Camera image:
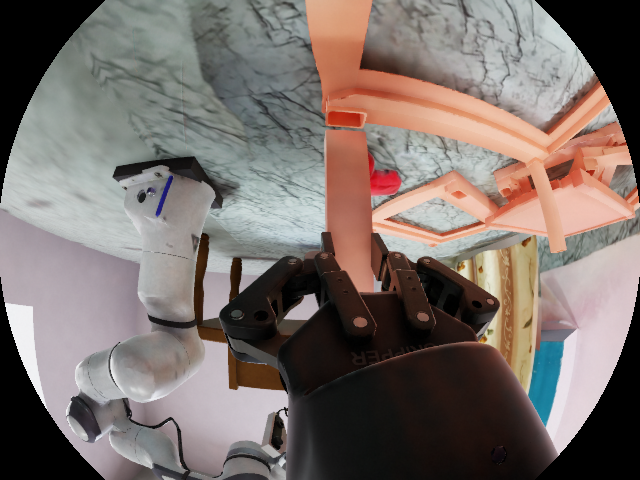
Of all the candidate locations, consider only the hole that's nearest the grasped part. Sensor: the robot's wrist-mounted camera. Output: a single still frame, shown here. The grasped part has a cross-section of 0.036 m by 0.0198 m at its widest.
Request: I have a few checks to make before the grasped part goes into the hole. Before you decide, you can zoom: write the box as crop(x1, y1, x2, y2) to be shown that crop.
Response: crop(240, 80, 500, 340)
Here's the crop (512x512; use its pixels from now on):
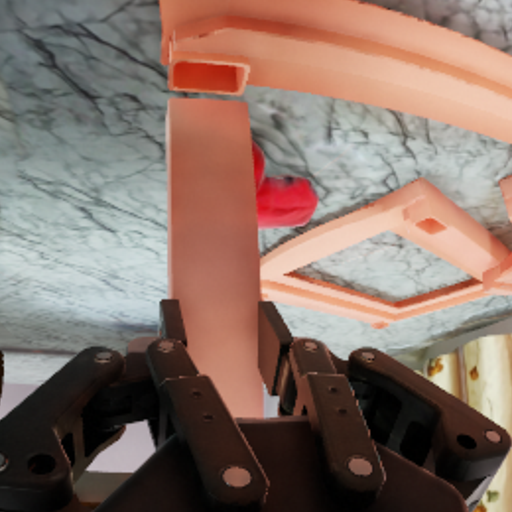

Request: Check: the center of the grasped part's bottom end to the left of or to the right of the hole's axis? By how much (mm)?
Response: left, 2.1 mm

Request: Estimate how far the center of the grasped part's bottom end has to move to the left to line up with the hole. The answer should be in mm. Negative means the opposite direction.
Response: -2.1

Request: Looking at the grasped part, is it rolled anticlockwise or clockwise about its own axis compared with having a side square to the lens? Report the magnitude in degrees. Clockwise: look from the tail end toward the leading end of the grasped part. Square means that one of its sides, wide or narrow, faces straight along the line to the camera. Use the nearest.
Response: clockwise, 10 degrees

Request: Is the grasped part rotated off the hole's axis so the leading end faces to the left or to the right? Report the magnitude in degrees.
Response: 0 degrees

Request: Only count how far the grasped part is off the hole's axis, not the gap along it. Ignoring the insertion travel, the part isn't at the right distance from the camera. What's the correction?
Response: Move it farther from the camera.

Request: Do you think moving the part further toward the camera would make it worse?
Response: Yes

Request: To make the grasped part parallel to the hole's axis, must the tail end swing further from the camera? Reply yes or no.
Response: no
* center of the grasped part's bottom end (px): (206, 111)
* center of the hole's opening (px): (208, 77)
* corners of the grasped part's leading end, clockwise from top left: (168, 97), (248, 102), (239, 124), (165, 120)
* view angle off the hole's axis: 44 degrees
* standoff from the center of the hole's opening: 31.0 mm
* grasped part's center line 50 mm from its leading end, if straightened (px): (209, 202)
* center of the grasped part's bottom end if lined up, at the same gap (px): (211, 120)
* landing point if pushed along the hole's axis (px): (203, 67)
